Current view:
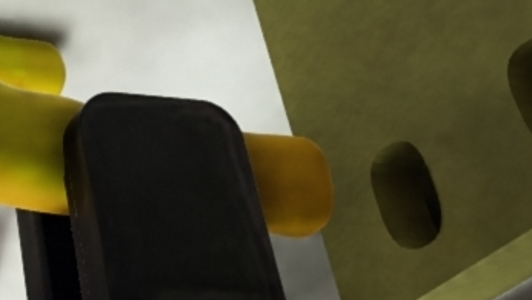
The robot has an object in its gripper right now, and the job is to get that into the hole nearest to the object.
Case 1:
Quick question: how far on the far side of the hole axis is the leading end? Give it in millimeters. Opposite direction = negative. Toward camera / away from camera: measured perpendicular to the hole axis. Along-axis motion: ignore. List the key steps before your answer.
Leading end at (318, 188), hole at (405, 194)
Gap along the axis ≈ 19.9 mm
Pushed straight in, it lands at (418, 197)
Its miss has a component of 13.4 px closer to the camera
Scale that way ≈ 5.0 px/mm
Offset = 13.4 / 5.0 = 2.7 mm
Answer: -2.7

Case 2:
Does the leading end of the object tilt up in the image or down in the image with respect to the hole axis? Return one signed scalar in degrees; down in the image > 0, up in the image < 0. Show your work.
Leading end at (318, 188)
30 mm back along its center line: (121, 155)
If it were straight, that would be at (132, 172)
The difference has a component of 15.4 px up in the image
At about 8.52 px/mm, that's 15.4 / 8.52 = 1.8 mm
Its back end leans asin(1.8 / 30) = 3° that way, so its leading end points down in the image
Answer: 3

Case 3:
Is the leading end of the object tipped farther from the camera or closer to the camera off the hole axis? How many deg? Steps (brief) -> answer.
Leading end at (318, 188)
30 mm back along its center line: (121, 155)
If it were straight, that would be at (132, 172)
The difference has a component of 14.2 px farther from the camera
At about 4.47 px/mm, that's 14.2 / 4.47 = 3.2 mm
Its back end leans asin(3.2 / 30) = 6° that way, so its leading end points closer to the camera
Answer: 6 deg closer
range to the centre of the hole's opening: 16.7 cm
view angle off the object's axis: 54 deg
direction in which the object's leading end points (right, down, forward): [0.82, 0.25, 0.51]
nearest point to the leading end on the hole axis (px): (305, 185)
